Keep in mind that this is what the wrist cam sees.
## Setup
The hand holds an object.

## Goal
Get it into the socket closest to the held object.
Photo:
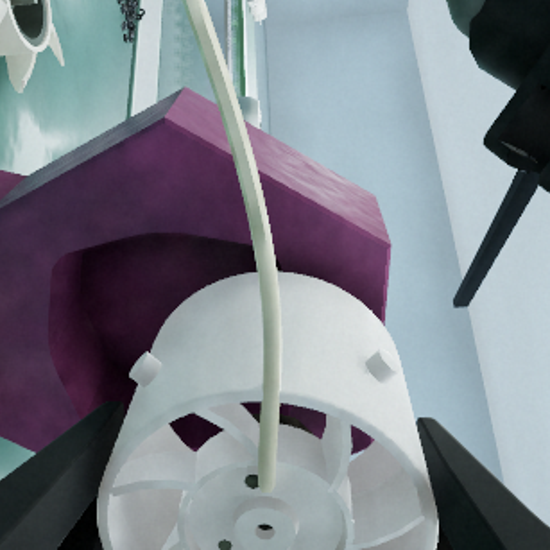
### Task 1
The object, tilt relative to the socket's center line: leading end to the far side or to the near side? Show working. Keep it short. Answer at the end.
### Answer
If it were straight, the object would be seen about 40° from end-on
It's seen about 38° from end-on
Its tail end leans 40 - 38 = 2° to the near side, so its leading end points to the far side
Answer: far side

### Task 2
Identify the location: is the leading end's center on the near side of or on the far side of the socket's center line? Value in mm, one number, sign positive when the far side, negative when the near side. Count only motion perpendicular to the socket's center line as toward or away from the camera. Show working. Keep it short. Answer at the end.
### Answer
Leading end at (274, 385), socket at (174, 347)
Gap along the axis ≈ 5.4 mm
Pushed straight in, it lands at (274, 367)
Its miss has a component of 5.0 px to the far side
Scale that way ≈ 4.06 px/mm
Offset = 5.0 / 4.06 = 1.2 mm
Answer: 1.2

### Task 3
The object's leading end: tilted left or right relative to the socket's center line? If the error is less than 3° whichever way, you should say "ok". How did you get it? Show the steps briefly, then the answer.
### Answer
Leading end at (274, 385)
30 mm back along its center line: (266, 514)
If it were straight, that would be at (269, 519)
The difference has a component of 4.2 px left
At about 6.6 px/mm, that's 4.2 / 6.6 = 0.6 mm
Its tail end leans asin(0.6 / 30) = 1° that way, so its leading end points right
Answer: ok
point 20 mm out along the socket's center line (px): (155, 419)
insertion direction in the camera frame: [0.04, -0.34, 0.94]
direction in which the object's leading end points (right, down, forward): [0.06, -0.31, 0.95]
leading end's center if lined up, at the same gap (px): (170, 364)
